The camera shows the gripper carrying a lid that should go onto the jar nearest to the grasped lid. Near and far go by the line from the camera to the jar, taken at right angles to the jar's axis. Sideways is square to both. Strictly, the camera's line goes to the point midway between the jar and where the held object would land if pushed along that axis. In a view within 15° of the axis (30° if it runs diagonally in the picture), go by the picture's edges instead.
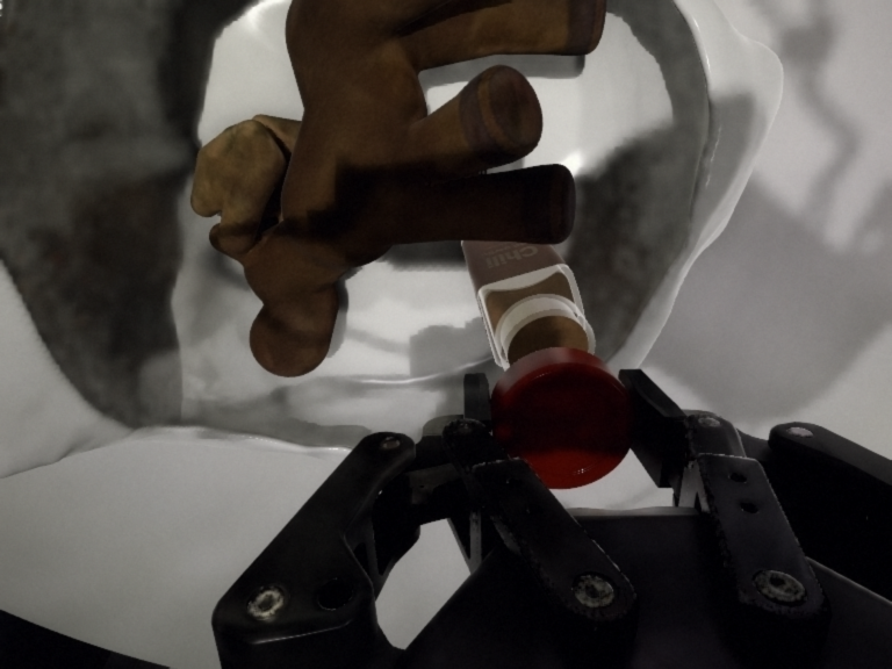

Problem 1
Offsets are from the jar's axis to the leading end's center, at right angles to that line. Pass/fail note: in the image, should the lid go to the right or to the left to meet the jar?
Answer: To the right
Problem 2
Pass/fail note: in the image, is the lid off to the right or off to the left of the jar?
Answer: Off to the left
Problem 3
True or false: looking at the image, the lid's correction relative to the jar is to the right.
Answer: True
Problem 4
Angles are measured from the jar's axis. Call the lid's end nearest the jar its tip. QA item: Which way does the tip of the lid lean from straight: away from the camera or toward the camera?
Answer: The tip leans 12.1° away from the camera.
